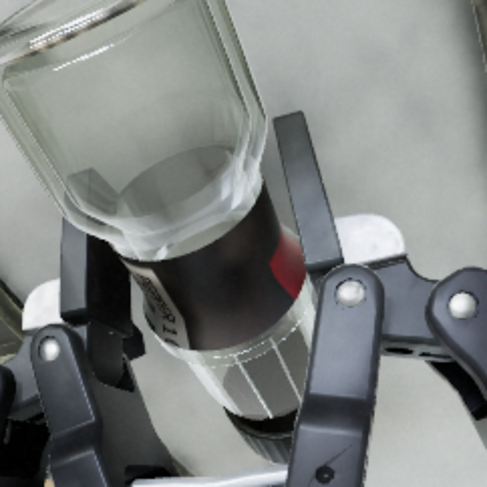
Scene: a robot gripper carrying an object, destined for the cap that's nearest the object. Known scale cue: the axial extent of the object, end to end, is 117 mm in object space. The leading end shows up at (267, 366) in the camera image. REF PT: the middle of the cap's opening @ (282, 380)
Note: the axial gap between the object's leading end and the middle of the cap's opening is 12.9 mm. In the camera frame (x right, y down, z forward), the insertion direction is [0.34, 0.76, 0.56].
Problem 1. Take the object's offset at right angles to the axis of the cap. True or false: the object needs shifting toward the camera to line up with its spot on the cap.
False
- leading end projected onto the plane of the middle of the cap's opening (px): (278, 388)
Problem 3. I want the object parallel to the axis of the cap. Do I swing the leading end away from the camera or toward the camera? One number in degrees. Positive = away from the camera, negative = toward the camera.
-3
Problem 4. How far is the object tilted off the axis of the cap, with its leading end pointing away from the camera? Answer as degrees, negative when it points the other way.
+3
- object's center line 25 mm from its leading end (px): (242, 318)
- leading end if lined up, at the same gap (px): (272, 358)
